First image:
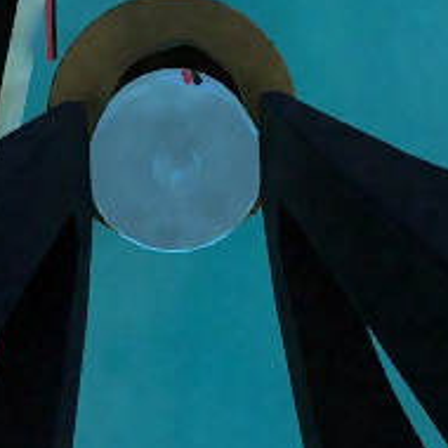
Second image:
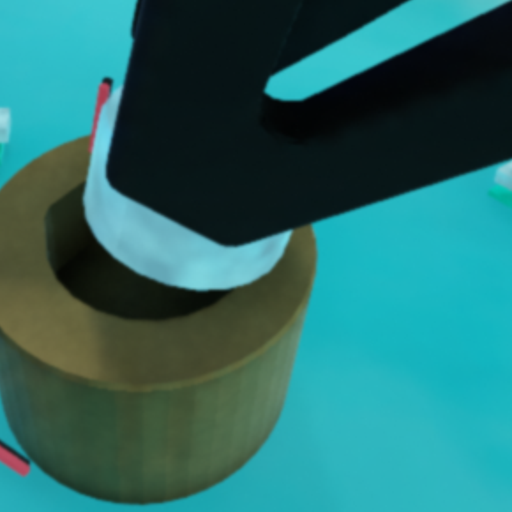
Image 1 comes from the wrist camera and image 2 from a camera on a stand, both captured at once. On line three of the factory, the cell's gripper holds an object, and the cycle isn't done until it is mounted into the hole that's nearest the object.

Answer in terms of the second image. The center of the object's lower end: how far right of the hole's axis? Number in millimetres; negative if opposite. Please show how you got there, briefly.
Leading end at [187, 210], hole at [149, 231]
Gap along the axis ≈ 3.4 mm
Pushed straight in, it lands at [186, 230]
Its miss has a component of 37.5 px right
Scale that way ≈ 8.45 px/mm
Offset = 37.5 / 8.45 = 4.4 mm
So: 4.4
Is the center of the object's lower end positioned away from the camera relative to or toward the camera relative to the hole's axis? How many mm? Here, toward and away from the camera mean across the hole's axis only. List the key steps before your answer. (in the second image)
Leading end at [187, 210], hole at [149, 231]
Gap along the axis ≈ 3.4 mm
Pushed straight in, it lands at [186, 230]
Its miss has a component of 2.3 px away from the camera
Scale that way ≈ 6.28 px/mm
Offset = 2.3 / 6.28 = 0.4 mm
So: 0.4 mm away
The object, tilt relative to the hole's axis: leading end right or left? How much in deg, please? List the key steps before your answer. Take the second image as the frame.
Leading end at [187, 210]
10 mm back along its center line: [208, 142]
If it were straight, that would be at [191, 145]
The difference has a component of 17.1 px right
At about 9.28 px/mm, that's 17.1 / 9.28 = 1.8 mm
Its rear end leans asin(1.8 / 10) = 10° that way, so its leading end points left
So: 10° left
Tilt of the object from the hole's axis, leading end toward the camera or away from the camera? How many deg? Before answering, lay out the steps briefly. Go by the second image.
Leading end at [187, 210]
10 mm back along its center line: [208, 142]
If it were straight, that would be at [191, 145]
The difference has a component of 4.3 px away from the camera
At about 6.03 px/mm, that's 4.3 / 6.03 = 0.7 mm
Its rear end leans asin(0.7 / 10) = 4° that way, so its leading end points toward the camera
So: 4° toward
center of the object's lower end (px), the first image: [174, 146]
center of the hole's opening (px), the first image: [171, 116]
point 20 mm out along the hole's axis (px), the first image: [161, 120]
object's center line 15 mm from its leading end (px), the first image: [177, 175]
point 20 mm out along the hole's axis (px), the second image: [150, 96]
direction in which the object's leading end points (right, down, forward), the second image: [-0.26, 0.80, 0.55]
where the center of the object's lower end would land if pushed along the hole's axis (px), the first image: [176, 144]
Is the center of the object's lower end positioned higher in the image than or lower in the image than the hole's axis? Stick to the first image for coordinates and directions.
lower
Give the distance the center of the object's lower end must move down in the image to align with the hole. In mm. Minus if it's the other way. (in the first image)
-4.4
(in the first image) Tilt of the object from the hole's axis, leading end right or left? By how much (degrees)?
5° left
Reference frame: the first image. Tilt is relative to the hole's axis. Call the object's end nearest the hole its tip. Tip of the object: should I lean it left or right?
Right.
